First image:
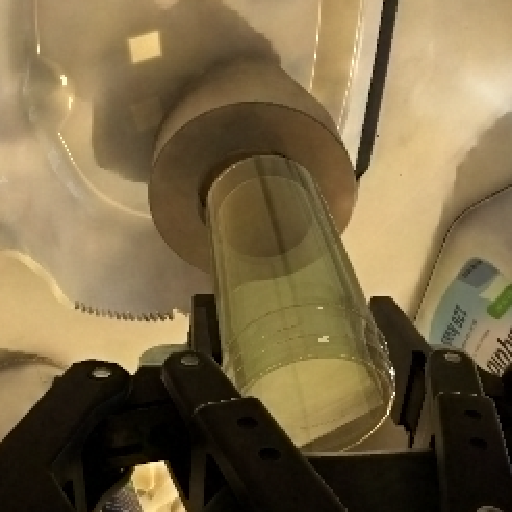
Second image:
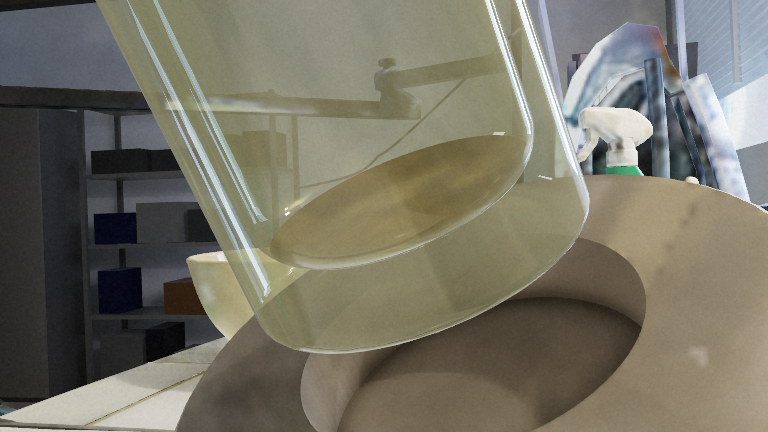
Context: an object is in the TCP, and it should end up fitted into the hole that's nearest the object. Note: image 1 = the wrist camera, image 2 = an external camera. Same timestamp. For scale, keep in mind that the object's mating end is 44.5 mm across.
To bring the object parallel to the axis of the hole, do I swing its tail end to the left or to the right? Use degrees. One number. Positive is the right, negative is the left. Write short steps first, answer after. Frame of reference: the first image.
Leading end at [263, 206]
50 mm back along its center line: [283, 286]
If it were straight, that would be at [272, 290]
The difference has a component of 10.8 px to the right
At about 3.21 px/mm, that's 10.8 / 3.21 = 3.4 mm
Its tail end leans asin(3.4 / 50) = 4° that way, so its leading end points to the left
Final answer: -4

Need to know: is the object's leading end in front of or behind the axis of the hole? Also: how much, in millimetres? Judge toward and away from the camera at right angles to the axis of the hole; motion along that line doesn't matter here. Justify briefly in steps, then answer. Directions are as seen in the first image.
The first image: leading end at [263, 206], hole at [253, 199]
The second image: leading end at [422, 258], hole at [463, 327]
Let g be the gap along the axis, d the offset away from the first image's camera, and s the offset to the right in the first image
s ≈ 3.6 mm
In the first image it looks 2.7 mm out along the axis: 0.51 g + 0.86 d - 0.01 s = 2.7
In the second image it looks 10.1 mm out along the axis: 0.85 g - 0.11 d + 0.52 s = 10.1
Solving: g = 9.4 mm, d = -2.4 mm
Final answer: 2.4 mm in front

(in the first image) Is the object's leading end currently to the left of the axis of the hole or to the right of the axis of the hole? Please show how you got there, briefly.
Leading end at [263, 206], hole at [253, 199]
Gap along the axis ≈ 9.4 mm
Pushed straight in, it lands at [261, 193]
Its miss has a component of 9.2 px to the right
Scale that way ≈ 2.53 px/mm
Offset = 9.2 / 2.53 = 3.6 mm
Final answer: right

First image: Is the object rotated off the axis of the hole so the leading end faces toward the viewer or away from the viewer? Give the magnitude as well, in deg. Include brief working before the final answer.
If it were straight, the object would be seen about 32° from end-on
It's seen about 31° from end-on
Its tail end leans 32 - 31 = 1° toward the viewer, so its leading end points away from the viewer
Final answer: 1° away
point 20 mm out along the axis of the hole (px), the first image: [255, 227]
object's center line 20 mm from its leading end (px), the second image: [364, 116]
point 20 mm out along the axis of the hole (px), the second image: [410, 192]
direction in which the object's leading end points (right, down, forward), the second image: [0.37, 0.88, 0.31]
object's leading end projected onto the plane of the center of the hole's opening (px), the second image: [446, 316]

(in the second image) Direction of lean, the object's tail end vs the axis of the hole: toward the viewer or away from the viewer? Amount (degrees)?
4° away
